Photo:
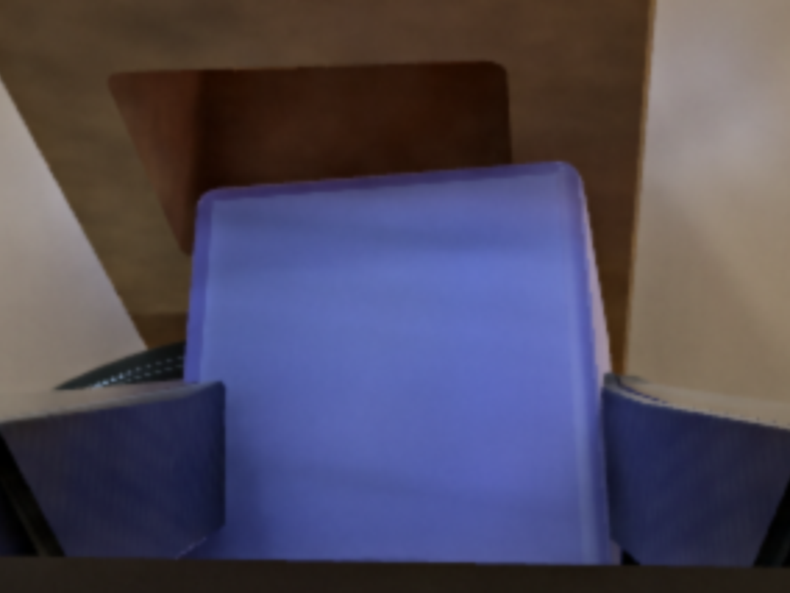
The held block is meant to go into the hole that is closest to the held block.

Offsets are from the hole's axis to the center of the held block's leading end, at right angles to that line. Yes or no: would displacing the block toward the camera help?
Yes
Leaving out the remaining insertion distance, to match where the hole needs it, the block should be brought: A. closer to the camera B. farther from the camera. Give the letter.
A
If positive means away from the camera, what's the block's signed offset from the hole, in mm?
+3.3 mm
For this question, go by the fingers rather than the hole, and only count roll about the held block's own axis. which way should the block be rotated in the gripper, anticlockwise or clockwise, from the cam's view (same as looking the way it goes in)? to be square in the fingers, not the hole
clockwise
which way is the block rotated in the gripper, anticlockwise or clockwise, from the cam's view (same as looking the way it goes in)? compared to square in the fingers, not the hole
anticlockwise
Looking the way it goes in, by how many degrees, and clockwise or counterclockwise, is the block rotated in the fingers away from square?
It's rotated 9° counterclockwise away from square.
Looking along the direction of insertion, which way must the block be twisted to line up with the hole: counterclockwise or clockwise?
clockwise
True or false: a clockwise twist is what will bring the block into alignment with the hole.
True
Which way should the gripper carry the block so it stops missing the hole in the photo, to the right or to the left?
It should carry it to the left.
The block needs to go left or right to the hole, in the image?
Left
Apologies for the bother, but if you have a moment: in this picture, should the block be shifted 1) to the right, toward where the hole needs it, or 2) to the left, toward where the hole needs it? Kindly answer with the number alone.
2
